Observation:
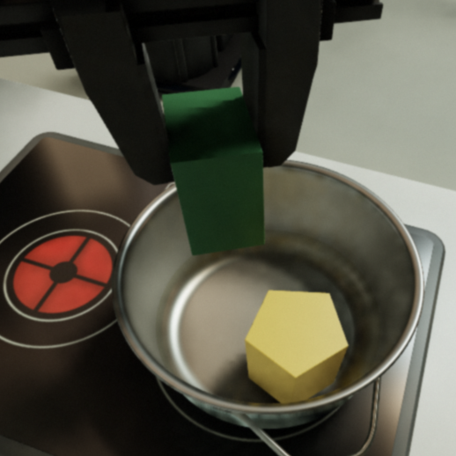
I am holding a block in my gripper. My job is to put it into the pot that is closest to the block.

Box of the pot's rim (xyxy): [119, 164, 415, 403]
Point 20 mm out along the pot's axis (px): (269, 228)
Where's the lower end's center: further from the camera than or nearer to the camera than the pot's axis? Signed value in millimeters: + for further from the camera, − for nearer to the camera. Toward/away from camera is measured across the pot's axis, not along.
+15.3
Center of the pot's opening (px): (269, 263)
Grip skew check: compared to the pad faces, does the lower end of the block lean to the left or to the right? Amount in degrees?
0°
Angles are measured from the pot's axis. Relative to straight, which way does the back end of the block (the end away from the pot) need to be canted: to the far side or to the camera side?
Camera side
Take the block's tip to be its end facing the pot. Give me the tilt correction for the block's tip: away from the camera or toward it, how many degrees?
Away from the camera, 6°
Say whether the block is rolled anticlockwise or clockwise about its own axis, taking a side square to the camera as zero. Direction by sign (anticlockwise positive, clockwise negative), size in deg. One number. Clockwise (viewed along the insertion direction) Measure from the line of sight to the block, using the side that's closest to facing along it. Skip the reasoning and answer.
+3
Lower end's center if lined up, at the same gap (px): (269, 243)
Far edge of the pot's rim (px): (259, 163)
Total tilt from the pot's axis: 6°
